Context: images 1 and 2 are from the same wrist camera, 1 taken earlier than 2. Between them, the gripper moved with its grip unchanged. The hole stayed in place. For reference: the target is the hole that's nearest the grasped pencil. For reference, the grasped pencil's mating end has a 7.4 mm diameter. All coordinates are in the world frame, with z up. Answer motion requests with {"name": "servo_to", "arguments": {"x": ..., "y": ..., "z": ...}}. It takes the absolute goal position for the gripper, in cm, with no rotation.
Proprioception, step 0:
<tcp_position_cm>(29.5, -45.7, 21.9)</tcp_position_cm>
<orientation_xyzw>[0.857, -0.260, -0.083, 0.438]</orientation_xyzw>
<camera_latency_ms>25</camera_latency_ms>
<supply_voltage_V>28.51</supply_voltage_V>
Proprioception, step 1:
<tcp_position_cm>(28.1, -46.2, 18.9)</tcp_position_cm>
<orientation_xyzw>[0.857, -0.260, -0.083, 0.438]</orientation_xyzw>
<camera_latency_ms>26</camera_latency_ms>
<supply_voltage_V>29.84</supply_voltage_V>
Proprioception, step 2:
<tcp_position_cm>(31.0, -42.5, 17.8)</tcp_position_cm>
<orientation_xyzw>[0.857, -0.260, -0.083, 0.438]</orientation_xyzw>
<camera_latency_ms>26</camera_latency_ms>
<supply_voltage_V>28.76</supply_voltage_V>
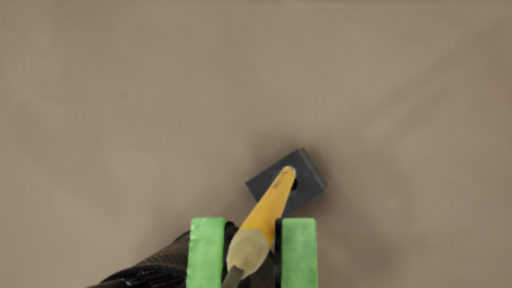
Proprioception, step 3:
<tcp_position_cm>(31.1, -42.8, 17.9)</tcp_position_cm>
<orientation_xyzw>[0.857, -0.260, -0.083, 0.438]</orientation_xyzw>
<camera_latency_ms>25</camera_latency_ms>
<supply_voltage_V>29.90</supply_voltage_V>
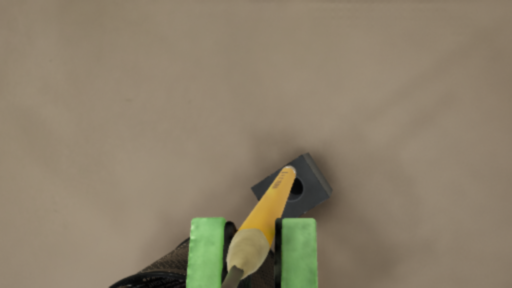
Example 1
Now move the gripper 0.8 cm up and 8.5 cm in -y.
{"name": "servo_to", "arguments": {"x": 31.1, "y": -51.3, "z": 18.7}}
